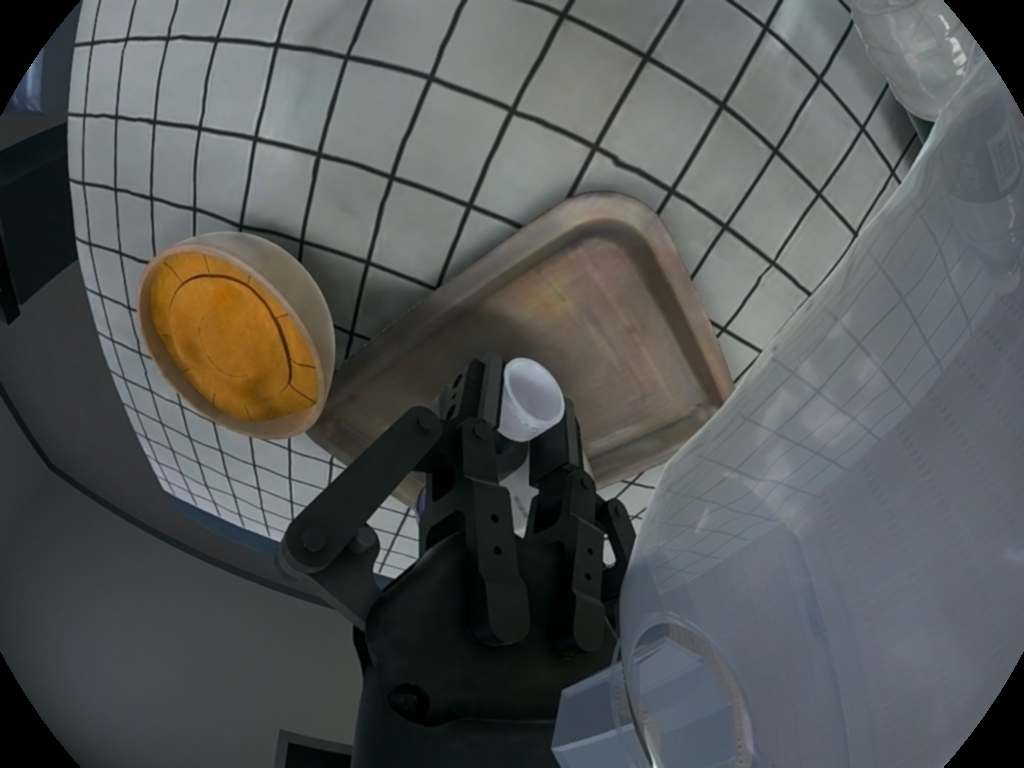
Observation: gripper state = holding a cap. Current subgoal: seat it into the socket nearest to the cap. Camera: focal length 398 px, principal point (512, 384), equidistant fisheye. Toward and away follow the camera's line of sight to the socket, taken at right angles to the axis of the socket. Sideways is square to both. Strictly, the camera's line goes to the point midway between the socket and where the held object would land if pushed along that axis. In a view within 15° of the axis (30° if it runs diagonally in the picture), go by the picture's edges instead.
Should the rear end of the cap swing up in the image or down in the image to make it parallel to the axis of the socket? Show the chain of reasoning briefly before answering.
Leading end at (510, 409)
10 mm back along its center line: (525, 398)
If it were straight, that would be at (525, 396)
The difference has a component of 1.7 px down in the image
At about 2.47 px/mm, that's 1.7 / 2.47 = 0.7 mm
Its rear end leans asin(0.7 / 10) = 4° that way, so its leading end points up in the image
Answer: Up

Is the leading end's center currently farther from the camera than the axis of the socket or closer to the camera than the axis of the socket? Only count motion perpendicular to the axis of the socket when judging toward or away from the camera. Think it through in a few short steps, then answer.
Leading end at (510, 409), socket at (486, 423)
Gap along the axis ≈ 16.5 mm
Pushed straight in, it lands at (488, 430)
Its miss has a component of 2.9 px closer to the camera
Scale that way ≈ 1.43 px/mm
Offset = 2.9 / 1.43 = 2.0 mm
Answer: Closer

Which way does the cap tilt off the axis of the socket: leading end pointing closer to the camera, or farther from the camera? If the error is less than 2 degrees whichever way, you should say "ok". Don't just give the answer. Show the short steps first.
Leading end at (510, 409)
10 mm back along its center line: (525, 398)
If it were straight, that would be at (525, 396)
The difference has a component of 1.5 px closer to the camera
At about 1.34 px/mm, that's 1.5 / 1.34 = 1.1 mm
Its rear end leans asin(1.1 / 10) = 6° that way, so its leading end points farther from the camera
Answer: Farther

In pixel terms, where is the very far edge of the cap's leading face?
(527, 394)
